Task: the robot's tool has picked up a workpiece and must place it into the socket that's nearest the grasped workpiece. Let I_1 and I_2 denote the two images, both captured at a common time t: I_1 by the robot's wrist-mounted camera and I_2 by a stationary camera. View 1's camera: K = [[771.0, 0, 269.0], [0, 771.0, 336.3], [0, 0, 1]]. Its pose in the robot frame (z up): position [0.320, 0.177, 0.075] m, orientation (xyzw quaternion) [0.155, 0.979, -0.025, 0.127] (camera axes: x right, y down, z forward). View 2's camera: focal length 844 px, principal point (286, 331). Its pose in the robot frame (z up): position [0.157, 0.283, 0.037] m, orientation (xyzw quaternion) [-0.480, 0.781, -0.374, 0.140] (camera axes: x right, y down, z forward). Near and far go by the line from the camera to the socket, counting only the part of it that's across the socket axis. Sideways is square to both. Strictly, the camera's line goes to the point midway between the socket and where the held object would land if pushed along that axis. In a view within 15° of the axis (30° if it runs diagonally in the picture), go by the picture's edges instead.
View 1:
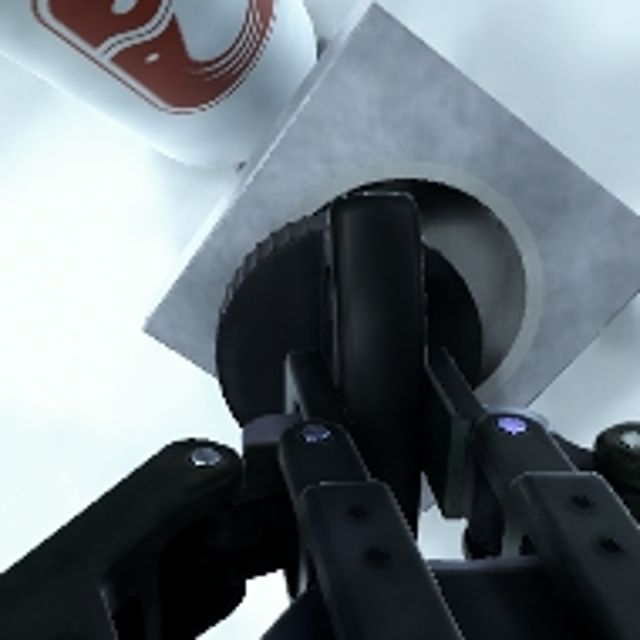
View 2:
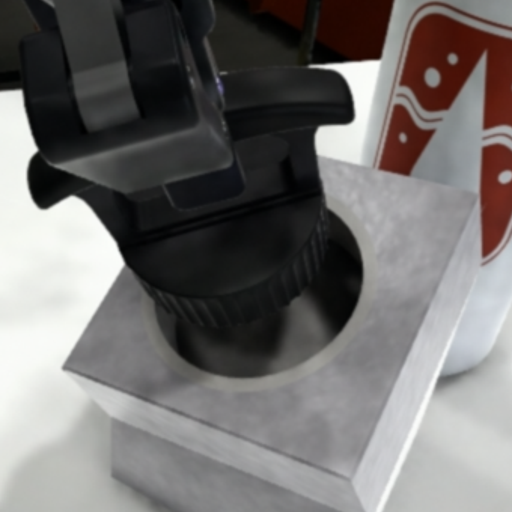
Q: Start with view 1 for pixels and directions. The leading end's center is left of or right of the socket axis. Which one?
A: Left

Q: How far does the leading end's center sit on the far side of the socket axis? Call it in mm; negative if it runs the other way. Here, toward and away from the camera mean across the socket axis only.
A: 0

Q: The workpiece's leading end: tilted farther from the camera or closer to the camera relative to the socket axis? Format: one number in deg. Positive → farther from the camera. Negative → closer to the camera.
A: +1

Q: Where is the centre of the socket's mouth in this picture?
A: (397, 305)

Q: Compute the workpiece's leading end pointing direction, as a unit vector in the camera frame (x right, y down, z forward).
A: [-0.05, -0.35, 0.94]

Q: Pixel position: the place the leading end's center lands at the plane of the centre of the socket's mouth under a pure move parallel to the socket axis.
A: (338, 323)

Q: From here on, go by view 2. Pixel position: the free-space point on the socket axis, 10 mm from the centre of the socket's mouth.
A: (248, 264)

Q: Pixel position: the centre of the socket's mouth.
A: (256, 280)

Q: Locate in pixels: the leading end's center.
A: (230, 238)

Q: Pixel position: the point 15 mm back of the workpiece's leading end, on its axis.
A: (220, 214)

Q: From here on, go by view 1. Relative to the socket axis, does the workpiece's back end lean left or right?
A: Right

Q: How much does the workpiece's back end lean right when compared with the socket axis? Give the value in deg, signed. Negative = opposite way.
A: +4

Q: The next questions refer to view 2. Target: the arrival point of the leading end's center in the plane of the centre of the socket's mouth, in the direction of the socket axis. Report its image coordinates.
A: (233, 245)

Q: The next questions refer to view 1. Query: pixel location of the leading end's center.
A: (339, 328)

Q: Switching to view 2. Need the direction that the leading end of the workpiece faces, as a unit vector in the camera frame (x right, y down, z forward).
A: [0.16, 0.42, 0.89]

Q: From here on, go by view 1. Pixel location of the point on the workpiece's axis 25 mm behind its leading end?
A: (352, 362)

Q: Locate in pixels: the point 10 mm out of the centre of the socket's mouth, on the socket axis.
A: (402, 318)

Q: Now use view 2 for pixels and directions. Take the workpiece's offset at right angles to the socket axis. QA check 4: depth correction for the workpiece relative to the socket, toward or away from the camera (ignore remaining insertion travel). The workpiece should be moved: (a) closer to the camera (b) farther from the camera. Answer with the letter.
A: a

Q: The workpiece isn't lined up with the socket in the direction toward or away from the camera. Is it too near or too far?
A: Too far
